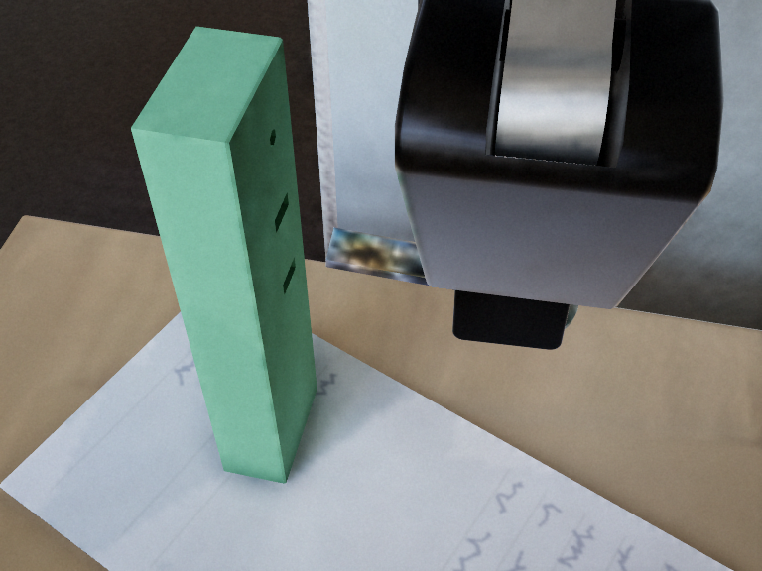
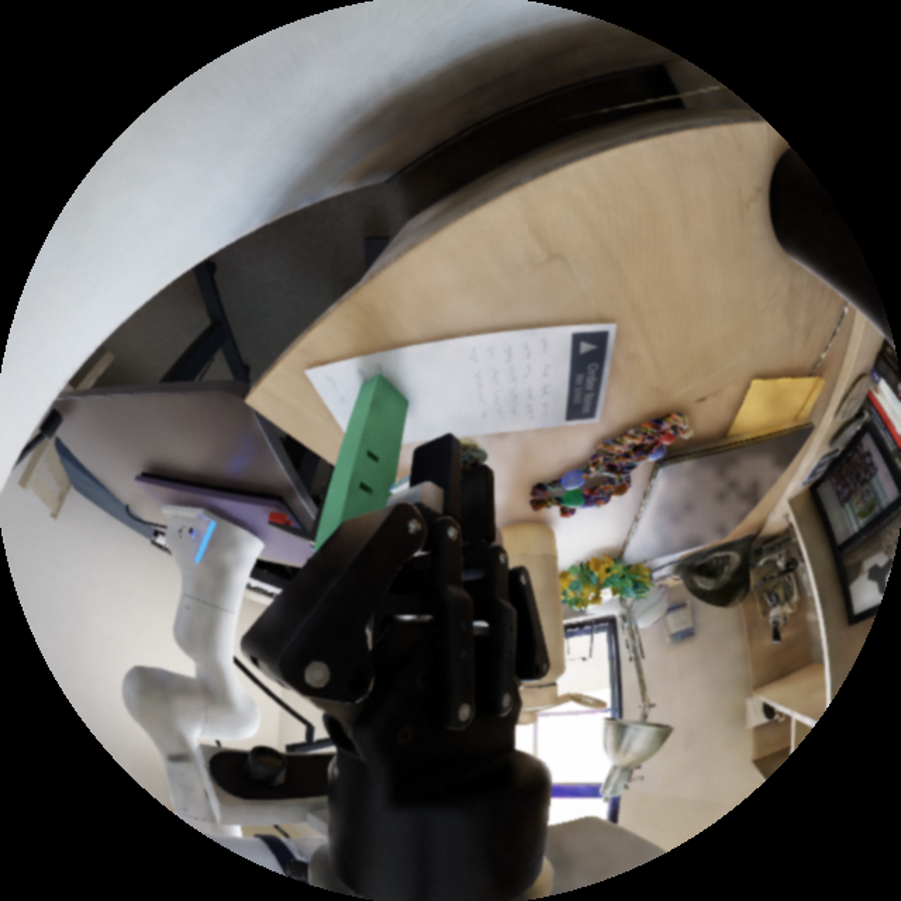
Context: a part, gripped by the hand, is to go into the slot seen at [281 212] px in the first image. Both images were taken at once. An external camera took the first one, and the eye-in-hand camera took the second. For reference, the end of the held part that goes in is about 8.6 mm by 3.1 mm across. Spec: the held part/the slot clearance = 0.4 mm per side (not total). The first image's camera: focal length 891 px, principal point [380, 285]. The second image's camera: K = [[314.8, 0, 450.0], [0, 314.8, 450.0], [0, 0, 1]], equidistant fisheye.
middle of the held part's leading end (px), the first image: [329, 246]
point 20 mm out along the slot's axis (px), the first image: [369, 226]
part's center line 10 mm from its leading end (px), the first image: [375, 255]
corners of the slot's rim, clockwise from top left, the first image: [287, 191], [288, 204], [276, 233], [274, 220]
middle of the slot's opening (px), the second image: [366, 488]
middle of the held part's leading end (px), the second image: [394, 490]
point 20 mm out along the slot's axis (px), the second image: [393, 478]
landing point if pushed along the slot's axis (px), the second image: [376, 496]
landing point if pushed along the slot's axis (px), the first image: [269, 236]

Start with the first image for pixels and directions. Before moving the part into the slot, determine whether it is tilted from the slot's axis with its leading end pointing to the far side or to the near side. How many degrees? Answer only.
6° to the near side

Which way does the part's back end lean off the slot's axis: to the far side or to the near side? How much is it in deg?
6° to the far side

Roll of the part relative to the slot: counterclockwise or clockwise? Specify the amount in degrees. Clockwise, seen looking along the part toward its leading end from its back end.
10° counterclockwise

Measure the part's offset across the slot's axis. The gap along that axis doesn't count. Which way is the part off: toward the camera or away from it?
Toward the camera, 6.3 mm.

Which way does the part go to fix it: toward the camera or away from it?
Away from the camera, 6.3 mm.

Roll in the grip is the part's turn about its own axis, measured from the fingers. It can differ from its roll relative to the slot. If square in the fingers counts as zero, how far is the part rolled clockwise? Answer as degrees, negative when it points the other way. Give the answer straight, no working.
-9

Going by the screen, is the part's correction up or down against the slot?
The correction is up on the screen.

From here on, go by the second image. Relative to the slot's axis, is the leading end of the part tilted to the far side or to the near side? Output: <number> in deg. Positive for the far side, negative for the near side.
-1

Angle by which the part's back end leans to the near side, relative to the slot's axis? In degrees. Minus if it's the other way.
-1
